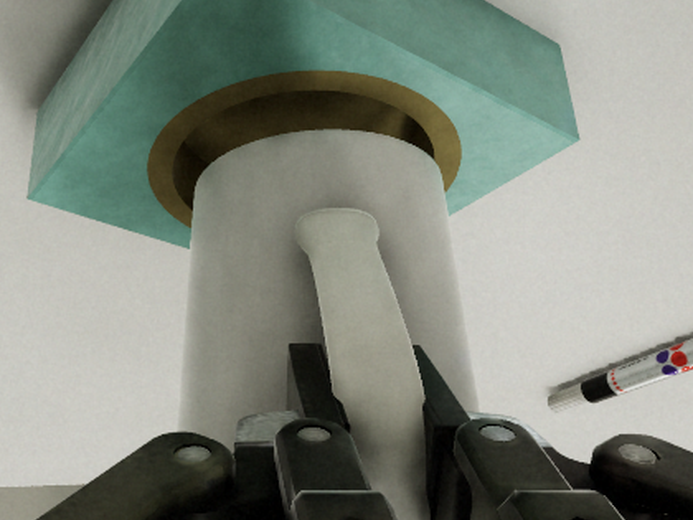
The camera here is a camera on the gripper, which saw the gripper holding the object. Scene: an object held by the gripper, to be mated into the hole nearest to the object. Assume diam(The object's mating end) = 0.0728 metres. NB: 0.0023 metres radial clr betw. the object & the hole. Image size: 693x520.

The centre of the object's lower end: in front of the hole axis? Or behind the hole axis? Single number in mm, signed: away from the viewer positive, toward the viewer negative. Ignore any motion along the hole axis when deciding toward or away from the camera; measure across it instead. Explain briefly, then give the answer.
Leading end at (315, 189), hole at (301, 175)
Gap along the axis ≈ 8.8 mm
Pushed straight in, it lands at (314, 164)
Its miss has a component of 11.0 px toward the viewer
Scale that way ≈ 1.93 px/mm
Offset = 11.0 / 1.93 = 5.7 mm
=> -5.7
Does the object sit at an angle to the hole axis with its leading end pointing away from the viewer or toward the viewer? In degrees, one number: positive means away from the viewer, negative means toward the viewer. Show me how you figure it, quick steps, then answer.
Leading end at (315, 189)
30 mm back along its center line: (319, 288)
If it were straight, that would be at (320, 282)
The difference has a component of 6.3 px away from the viewer
At about 1.61 px/mm, that's 6.3 / 1.61 = 3.9 mm
Its back end leans asin(3.9 / 30) = 7° that way, so its leading end points toward the viewer
=> -7
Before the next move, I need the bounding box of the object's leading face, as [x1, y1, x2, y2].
[194, 127, 441, 236]
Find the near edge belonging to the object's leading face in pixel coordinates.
(314, 128)
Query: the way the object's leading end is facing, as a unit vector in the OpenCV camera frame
[0.00, -0.96, 0.29]
